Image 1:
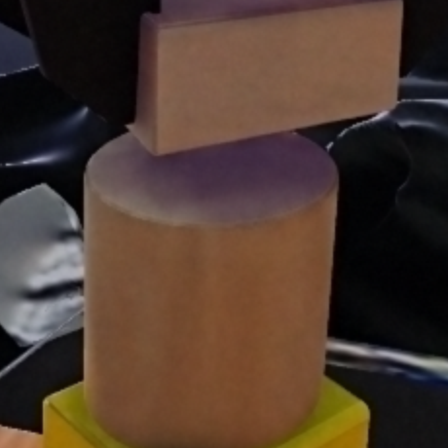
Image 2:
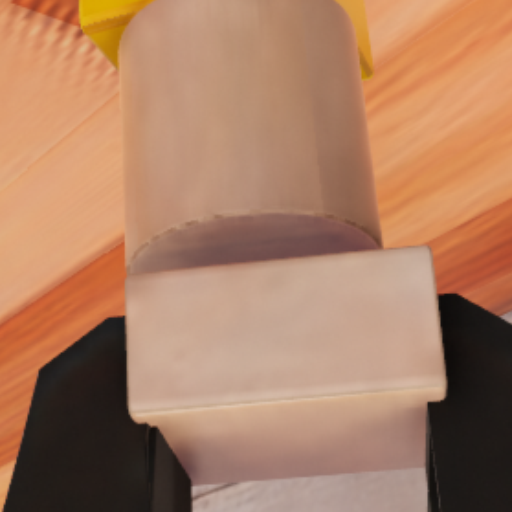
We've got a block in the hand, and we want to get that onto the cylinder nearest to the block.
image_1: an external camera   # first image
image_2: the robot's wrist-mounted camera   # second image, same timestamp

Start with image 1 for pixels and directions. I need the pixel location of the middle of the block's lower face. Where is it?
x=228, y=88
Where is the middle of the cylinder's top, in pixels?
x=214, y=165
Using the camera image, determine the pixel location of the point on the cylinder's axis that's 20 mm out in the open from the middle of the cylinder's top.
x=221, y=2
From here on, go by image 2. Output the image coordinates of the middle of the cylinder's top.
x=255, y=270
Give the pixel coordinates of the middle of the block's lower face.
x=289, y=309
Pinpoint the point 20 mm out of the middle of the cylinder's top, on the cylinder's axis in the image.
x=269, y=442
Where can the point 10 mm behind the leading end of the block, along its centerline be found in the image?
x=295, y=400
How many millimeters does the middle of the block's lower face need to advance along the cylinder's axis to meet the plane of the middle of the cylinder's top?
7.3 mm
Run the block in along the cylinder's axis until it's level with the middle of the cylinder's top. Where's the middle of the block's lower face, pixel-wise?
x=284, y=247
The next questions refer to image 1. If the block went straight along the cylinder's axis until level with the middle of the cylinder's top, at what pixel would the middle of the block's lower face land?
x=226, y=144
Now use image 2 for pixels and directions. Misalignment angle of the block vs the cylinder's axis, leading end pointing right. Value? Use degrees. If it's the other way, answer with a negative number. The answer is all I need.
1
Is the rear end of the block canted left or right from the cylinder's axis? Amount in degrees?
Left, 1 deg
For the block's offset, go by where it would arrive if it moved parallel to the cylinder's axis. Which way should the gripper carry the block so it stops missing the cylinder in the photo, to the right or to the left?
It should carry it to the left.
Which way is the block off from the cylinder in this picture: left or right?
right
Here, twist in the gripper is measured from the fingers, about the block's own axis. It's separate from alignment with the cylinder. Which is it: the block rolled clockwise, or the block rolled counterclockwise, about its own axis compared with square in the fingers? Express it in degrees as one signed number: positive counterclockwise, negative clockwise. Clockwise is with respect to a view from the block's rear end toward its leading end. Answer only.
1
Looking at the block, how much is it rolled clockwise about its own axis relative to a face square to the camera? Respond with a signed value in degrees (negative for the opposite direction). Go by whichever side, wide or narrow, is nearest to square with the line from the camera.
-4
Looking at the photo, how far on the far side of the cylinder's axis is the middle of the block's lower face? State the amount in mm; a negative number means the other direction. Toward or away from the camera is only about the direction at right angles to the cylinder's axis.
-5.3
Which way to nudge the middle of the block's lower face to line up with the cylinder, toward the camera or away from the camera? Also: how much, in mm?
Away, 5.3 mm
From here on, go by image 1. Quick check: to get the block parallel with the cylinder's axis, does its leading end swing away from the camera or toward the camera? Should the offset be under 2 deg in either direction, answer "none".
none
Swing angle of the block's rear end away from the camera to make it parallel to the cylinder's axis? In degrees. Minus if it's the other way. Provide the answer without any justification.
1
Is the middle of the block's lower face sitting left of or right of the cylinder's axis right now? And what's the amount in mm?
Right, 1.3 mm
